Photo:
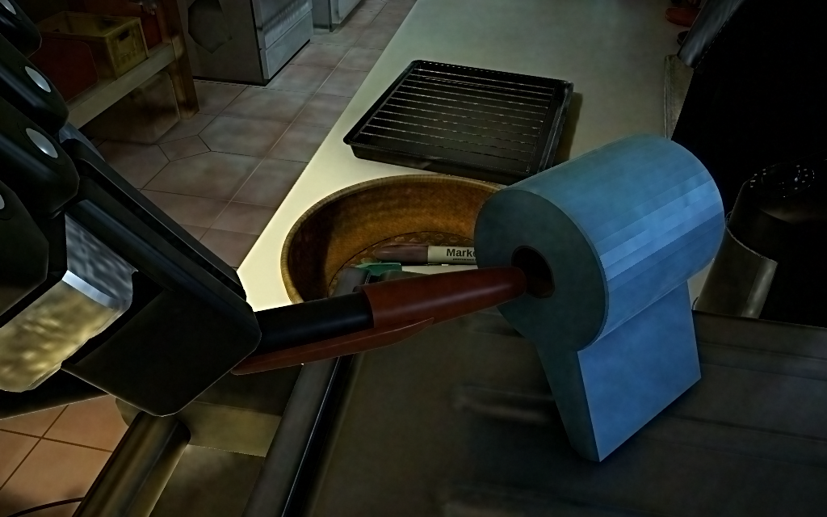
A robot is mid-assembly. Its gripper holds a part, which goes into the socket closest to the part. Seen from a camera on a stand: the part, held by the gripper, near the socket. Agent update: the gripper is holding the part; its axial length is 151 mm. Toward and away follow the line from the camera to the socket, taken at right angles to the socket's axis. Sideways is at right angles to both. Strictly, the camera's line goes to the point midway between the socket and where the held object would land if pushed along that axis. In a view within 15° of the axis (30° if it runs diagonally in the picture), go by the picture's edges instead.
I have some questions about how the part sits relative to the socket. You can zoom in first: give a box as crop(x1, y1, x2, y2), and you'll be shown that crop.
crop(340, 220, 580, 460)
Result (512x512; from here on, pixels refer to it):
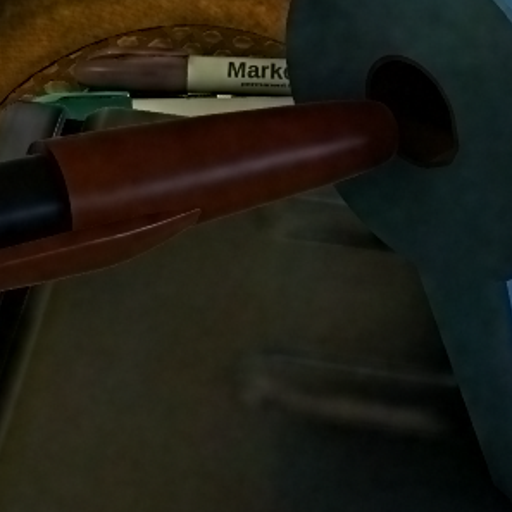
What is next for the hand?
Tilt the part's back end 14° toward the bottom of the picture, pivoting on its leading end. Shift the part 1.7 mm toward the viewer. Then slide it straight in.
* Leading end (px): (380, 130)
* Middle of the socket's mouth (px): (411, 113)
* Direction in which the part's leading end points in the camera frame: [0.89, -0.15, 0.44]
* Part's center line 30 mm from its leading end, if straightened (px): (147, 258)
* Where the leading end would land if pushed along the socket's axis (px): (402, 119)
